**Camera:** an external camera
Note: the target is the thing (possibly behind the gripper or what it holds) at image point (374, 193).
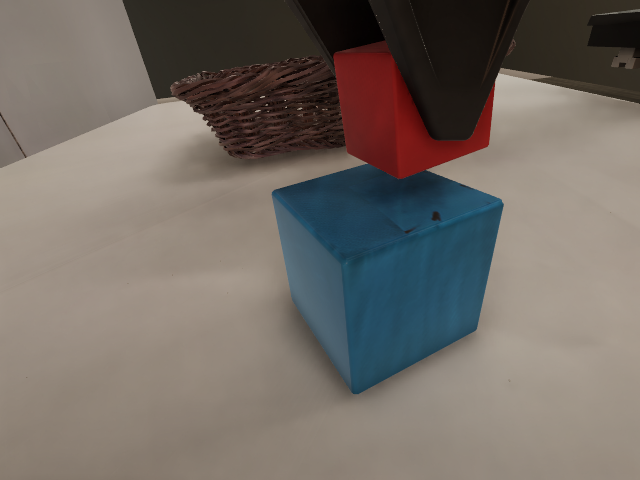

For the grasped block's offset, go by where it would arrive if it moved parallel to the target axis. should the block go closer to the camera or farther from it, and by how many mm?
closer to the camera, 8.8 mm

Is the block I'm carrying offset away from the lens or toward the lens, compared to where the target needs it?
It's offset away from the lens.

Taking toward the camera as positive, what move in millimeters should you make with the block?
8.8 mm

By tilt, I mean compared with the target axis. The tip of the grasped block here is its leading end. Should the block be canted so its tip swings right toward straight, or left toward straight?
Left

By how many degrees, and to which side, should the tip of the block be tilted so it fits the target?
3° to the left

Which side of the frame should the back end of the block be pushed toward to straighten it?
Right

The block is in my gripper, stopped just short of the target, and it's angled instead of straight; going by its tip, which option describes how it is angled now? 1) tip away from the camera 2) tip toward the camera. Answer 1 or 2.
1

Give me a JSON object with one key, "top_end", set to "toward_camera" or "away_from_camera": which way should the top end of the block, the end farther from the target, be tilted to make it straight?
{"top_end": "away_from_camera"}

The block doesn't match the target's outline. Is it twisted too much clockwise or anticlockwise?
clockwise

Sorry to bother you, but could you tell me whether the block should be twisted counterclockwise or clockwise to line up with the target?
Counterclockwise

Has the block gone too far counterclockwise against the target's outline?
No

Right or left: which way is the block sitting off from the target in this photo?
right

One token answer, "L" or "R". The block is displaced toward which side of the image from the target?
R

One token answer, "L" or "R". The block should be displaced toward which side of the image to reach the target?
L
